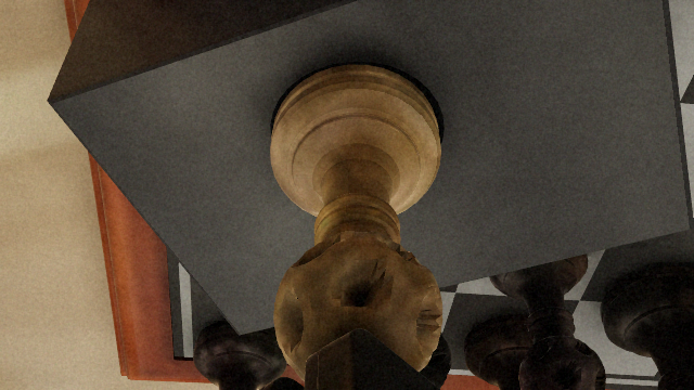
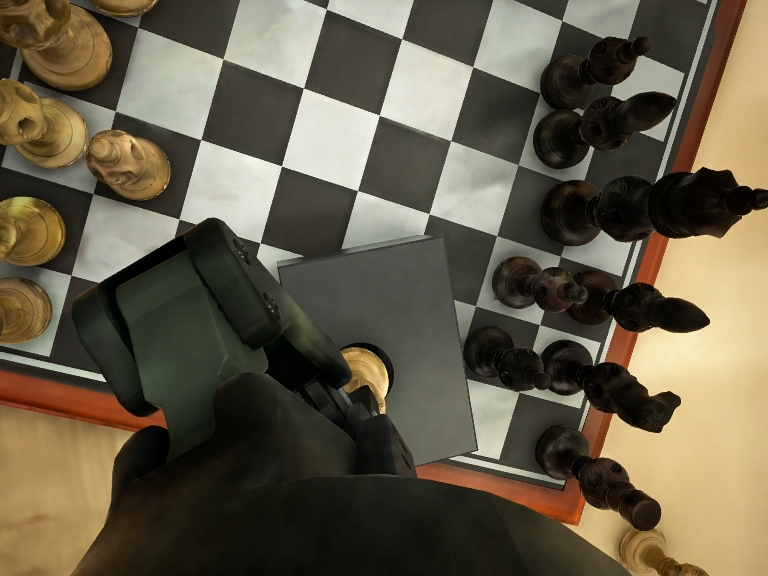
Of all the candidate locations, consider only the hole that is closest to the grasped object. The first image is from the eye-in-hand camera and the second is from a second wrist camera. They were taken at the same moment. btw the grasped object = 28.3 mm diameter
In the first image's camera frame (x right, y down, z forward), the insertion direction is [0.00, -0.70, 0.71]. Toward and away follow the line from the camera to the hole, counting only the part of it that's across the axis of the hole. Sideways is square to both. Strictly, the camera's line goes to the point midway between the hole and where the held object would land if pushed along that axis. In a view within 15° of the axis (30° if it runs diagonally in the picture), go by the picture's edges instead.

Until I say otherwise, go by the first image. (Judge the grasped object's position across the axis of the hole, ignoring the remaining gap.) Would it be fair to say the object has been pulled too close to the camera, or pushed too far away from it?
pulled
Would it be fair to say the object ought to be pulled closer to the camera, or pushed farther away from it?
pushed
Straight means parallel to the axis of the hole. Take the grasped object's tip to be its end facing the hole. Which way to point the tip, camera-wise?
Toward the camera.
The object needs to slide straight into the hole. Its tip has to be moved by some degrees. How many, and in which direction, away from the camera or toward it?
8 degrees, toward the camera.
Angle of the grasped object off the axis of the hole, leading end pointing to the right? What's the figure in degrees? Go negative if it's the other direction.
-1
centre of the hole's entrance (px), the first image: [357, 133]
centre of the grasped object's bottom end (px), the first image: [355, 136]
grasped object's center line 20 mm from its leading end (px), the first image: [357, 206]
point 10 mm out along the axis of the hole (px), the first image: [357, 171]
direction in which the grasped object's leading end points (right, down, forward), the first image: [-0.01, -0.59, 0.80]
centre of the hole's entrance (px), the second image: [359, 376]
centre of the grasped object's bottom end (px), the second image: [354, 379]
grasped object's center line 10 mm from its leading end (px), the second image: [355, 384]
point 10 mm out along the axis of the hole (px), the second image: [363, 382]
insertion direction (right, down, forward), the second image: [-0.19, -0.09, 0.98]
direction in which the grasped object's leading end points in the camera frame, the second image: [-0.05, -0.06, 1.00]
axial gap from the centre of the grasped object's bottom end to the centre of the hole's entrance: 4 mm
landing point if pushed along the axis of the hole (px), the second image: [353, 377]
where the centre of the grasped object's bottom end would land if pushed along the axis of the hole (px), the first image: [355, 121]
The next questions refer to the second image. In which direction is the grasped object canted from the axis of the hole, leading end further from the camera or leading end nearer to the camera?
further
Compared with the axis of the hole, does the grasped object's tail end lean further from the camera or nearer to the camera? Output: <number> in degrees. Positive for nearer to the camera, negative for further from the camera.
6
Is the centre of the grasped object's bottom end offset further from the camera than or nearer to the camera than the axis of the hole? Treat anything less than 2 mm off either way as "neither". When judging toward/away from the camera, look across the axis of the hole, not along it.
neither
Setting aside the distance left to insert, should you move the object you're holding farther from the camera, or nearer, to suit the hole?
Farther
